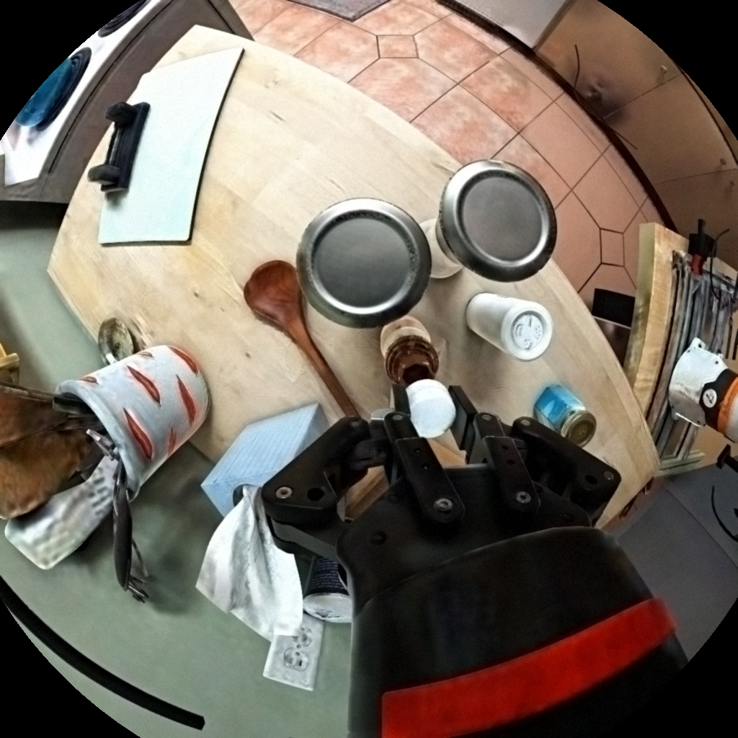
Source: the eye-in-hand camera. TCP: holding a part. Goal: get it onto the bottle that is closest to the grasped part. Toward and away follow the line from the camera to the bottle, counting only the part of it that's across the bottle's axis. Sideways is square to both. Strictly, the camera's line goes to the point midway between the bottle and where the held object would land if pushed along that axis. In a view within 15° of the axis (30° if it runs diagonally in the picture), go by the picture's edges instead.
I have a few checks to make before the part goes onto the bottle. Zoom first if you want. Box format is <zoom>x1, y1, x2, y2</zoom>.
<zoom>380, 350, 490, 460</zoom>
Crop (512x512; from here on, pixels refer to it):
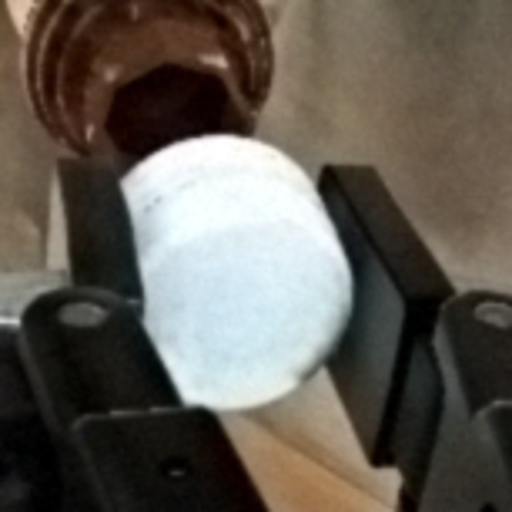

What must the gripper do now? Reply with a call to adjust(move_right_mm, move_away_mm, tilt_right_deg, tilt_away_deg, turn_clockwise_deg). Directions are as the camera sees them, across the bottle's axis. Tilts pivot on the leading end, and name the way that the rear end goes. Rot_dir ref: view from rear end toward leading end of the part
adjust(-0.4, -5.2, -1, -5, 0)
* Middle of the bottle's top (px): (172, 133)
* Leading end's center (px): (210, 240)
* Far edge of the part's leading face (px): (239, 332)
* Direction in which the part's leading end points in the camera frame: [0.00, -0.37, 0.93]
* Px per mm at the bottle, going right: 6.9
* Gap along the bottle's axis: 26.8 mm
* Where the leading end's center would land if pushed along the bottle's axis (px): (185, 164)
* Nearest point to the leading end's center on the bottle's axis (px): (195, 205)
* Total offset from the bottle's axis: 5.2 mm
